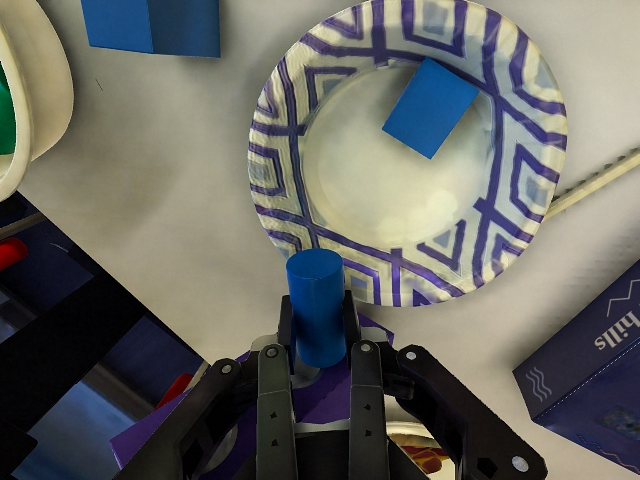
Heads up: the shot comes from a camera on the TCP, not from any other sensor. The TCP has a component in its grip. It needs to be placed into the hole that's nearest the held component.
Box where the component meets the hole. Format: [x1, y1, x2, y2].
[200, 220, 430, 450]
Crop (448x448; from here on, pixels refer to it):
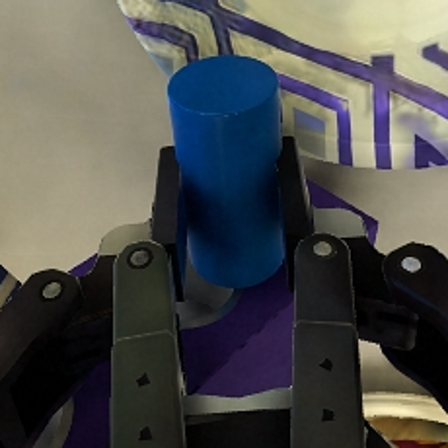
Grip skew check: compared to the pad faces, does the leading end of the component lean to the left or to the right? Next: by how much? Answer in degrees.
0 degrees
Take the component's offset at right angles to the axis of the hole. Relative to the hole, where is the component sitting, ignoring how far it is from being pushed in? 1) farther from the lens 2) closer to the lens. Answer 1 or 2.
1
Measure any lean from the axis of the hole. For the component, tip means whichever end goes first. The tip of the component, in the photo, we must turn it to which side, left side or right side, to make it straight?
left
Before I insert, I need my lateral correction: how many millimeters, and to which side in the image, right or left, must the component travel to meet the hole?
15.4 mm, left
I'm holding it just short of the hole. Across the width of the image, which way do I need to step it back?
To the left.
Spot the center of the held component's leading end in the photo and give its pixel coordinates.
(237, 250)
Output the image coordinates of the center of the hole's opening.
(184, 276)
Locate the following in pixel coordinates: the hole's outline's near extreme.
(180, 320)
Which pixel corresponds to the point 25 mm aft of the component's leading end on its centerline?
(231, 186)
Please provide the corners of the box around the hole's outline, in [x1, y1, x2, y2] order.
[133, 239, 235, 320]
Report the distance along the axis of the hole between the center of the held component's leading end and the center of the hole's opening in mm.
2.5 mm
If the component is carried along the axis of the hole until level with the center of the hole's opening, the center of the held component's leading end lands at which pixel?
(237, 256)
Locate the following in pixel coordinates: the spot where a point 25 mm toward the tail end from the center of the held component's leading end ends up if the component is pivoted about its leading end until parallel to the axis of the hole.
(241, 186)
